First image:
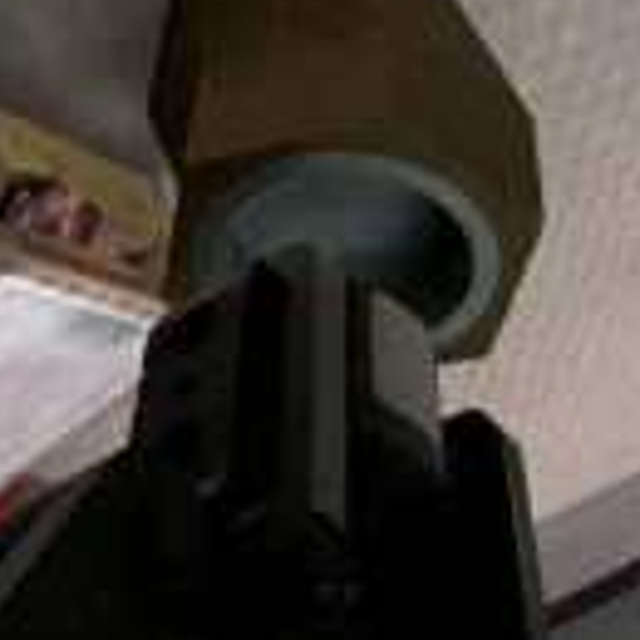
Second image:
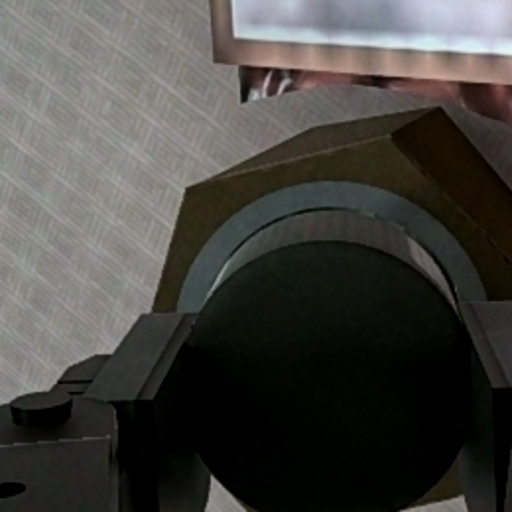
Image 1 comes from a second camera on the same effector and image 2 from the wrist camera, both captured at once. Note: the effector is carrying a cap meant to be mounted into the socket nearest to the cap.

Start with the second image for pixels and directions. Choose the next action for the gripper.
Tilt the cap's tail end 4 deg up in the image, pivoting on its leading end. Shift the cap 3.4 mm down in the image. Then push it straight in.

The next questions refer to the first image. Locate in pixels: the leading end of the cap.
(317, 361)

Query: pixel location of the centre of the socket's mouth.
(345, 267)

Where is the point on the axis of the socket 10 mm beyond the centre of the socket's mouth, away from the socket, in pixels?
(342, 322)

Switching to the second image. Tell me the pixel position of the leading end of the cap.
(331, 335)

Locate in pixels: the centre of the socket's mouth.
(332, 340)

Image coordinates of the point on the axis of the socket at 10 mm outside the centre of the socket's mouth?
(329, 354)

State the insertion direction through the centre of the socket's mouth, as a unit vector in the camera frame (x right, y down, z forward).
[0.04, -0.03, 1.00]

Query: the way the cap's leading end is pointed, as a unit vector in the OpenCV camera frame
[0.03, -0.10, 0.99]

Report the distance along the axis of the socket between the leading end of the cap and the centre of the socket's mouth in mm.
15.2 mm

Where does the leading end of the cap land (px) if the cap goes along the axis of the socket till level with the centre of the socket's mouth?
(334, 315)

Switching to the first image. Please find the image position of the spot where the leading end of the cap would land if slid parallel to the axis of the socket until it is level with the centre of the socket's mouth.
(324, 274)
